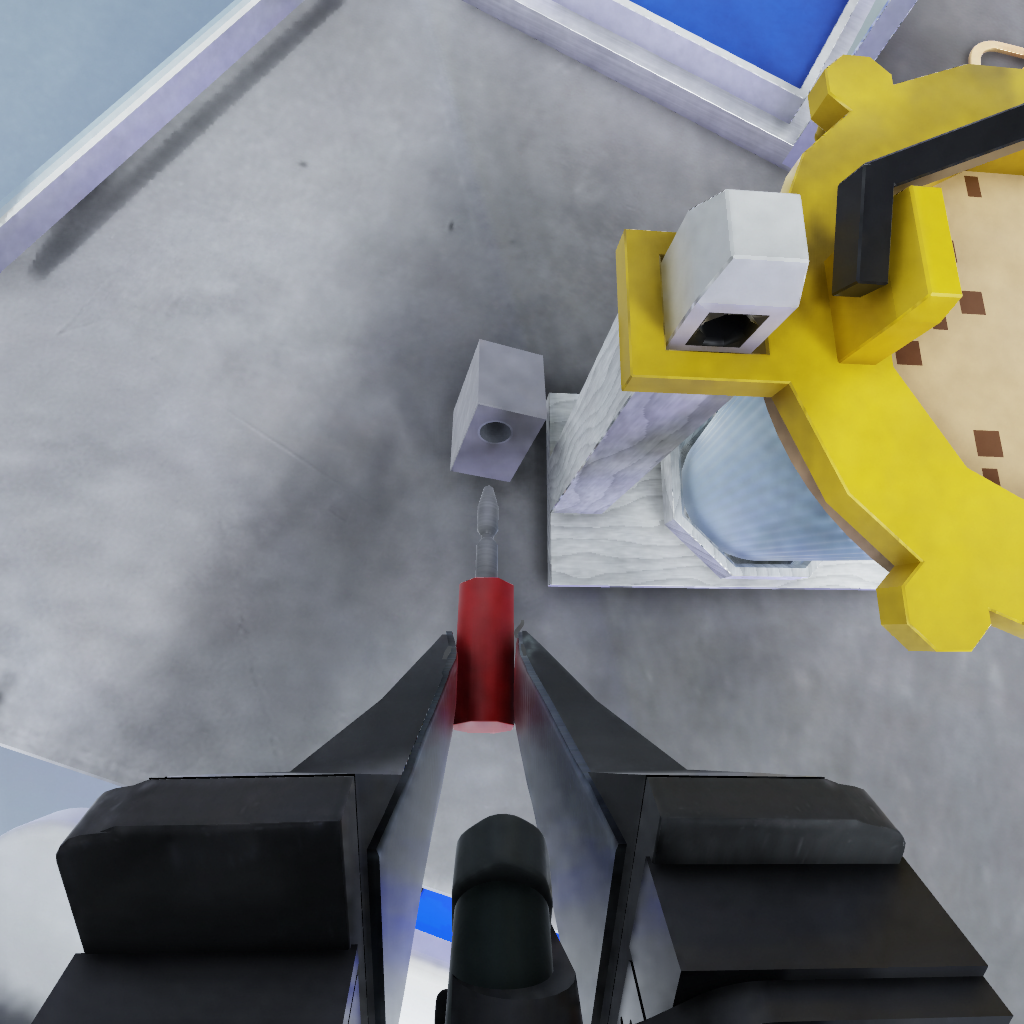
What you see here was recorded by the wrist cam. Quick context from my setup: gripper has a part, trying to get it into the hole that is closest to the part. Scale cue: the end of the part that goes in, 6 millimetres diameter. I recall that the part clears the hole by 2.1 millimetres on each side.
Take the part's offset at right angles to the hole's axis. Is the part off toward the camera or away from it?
toward
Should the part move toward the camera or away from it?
away
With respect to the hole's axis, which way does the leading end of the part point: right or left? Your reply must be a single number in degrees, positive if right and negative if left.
0.6
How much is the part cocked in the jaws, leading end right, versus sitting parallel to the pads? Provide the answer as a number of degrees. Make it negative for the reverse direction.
0.5
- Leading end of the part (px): (488, 487)
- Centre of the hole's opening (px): (495, 432)
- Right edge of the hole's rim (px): (511, 432)
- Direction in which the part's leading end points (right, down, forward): [0.00, -0.85, 0.53]
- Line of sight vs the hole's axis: 49.2 degrees
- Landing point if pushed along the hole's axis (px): (489, 426)
